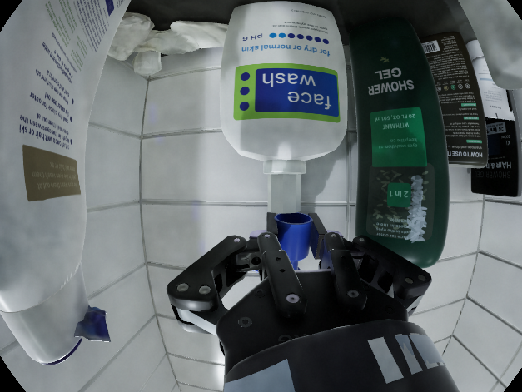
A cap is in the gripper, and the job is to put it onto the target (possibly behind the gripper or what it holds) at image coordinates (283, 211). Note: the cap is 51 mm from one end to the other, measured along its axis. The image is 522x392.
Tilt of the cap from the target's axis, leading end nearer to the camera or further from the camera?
Nearer

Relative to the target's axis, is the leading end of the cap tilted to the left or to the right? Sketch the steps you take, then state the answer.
Leading end at (293, 217)
30 mm back along its center line: (290, 251)
If it were straight, that would be at (292, 254)
The difference has a component of 1.6 px to the left
At about 1.24 px/mm, that's 1.6 / 1.24 = 1.3 mm
Its back end leans asin(1.3 / 30) = 2° that way, so its leading end points to the right
Answer: Right
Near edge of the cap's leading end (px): (293, 224)
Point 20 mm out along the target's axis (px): (283, 236)
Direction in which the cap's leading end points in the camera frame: [0.03, -0.98, -0.21]
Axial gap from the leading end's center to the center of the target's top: 4.8 mm
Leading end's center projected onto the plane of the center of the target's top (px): (293, 211)
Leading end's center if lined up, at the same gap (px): (283, 217)
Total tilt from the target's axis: 10°
